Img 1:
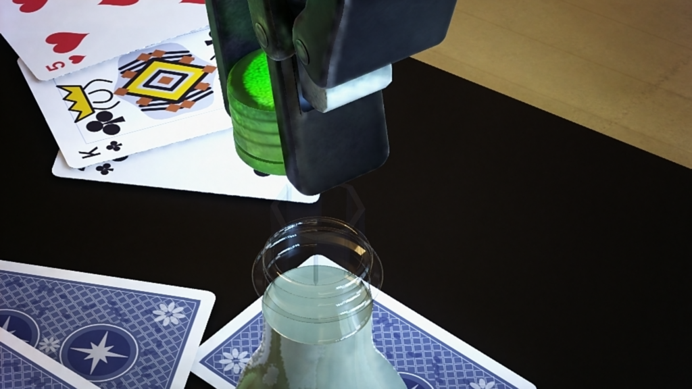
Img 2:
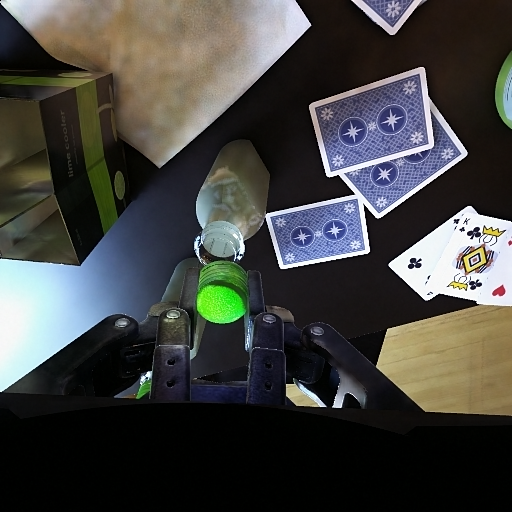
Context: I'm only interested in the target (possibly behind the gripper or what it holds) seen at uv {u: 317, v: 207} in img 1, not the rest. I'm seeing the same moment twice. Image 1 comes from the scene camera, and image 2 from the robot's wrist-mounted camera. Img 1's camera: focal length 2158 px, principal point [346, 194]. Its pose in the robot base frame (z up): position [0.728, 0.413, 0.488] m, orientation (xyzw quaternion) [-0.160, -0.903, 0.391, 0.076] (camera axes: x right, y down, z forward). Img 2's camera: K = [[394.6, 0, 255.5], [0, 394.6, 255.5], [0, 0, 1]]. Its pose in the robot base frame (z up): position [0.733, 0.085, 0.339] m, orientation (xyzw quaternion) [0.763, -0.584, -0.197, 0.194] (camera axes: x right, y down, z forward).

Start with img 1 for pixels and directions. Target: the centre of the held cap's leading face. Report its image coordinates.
[294, 139]
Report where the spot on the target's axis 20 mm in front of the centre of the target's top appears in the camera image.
[318, 138]
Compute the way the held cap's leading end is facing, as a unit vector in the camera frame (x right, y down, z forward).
[0.10, 0.78, 0.62]
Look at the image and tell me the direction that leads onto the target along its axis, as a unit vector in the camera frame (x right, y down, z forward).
[-0.01, 0.73, 0.68]
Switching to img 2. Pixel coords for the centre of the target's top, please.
[213, 267]
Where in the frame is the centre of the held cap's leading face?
[222, 282]
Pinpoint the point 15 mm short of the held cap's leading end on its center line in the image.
[222, 299]
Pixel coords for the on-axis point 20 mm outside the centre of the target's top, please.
[206, 289]
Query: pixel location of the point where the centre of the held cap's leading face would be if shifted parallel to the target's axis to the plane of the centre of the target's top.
[226, 266]
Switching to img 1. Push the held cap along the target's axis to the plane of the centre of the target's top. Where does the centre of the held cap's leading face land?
[294, 190]
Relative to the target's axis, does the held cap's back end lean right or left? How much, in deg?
Left, 6.1 degrees
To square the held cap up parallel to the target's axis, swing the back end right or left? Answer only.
Right
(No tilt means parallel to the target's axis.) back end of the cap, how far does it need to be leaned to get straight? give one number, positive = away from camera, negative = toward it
-4.7°
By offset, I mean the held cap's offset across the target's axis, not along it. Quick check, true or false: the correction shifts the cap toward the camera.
True
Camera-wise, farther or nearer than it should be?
Farther
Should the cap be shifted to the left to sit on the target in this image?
No
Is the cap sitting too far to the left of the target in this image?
Yes
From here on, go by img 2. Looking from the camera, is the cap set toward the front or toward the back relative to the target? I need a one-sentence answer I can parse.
It is set toward the front.
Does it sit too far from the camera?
No.
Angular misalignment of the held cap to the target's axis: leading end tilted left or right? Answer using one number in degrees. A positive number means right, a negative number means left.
-6.3
